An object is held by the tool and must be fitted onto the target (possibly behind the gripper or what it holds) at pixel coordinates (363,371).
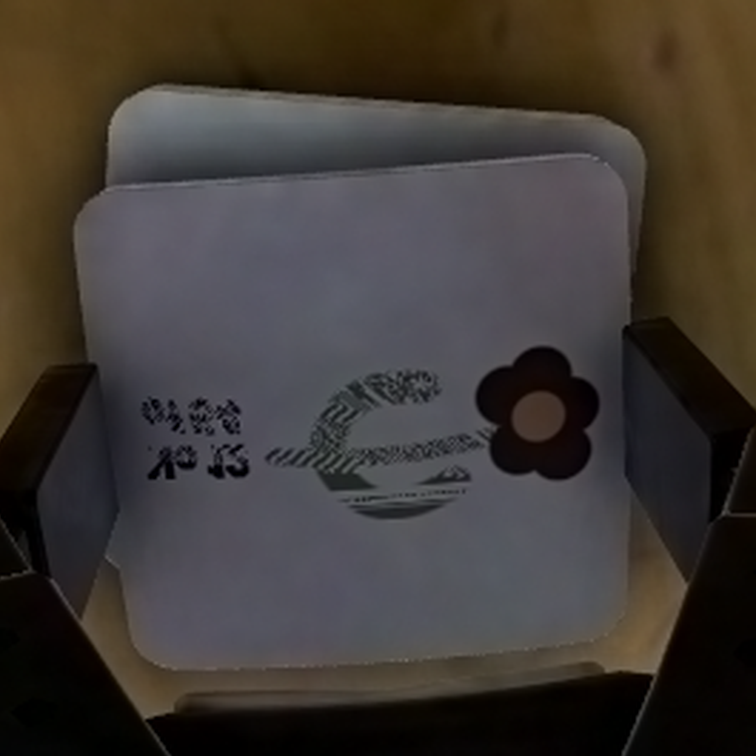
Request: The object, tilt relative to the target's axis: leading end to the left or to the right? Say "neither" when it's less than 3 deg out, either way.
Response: neither
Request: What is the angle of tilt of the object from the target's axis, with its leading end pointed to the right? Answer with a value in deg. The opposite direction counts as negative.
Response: -1
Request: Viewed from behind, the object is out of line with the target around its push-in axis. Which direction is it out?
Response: Counterclockwise
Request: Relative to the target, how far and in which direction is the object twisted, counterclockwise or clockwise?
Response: It's twisted 9° counterclockwise.
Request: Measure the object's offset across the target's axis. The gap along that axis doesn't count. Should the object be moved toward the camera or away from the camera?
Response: toward the camera
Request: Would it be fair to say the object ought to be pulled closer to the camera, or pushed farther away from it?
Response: pulled
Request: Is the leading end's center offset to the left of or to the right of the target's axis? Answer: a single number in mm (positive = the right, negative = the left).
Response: 0.1
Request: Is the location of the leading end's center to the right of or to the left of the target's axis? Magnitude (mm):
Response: Right, 0.1 mm
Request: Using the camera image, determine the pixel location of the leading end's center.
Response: (365, 430)
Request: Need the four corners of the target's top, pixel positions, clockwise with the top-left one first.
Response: (113, 80), (658, 128), (583, 607), (93, 568)
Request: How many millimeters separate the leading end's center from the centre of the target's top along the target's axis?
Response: 2.4 mm
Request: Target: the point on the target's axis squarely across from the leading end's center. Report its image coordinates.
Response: (363, 377)
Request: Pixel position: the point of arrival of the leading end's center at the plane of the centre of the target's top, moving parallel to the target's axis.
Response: (365, 424)
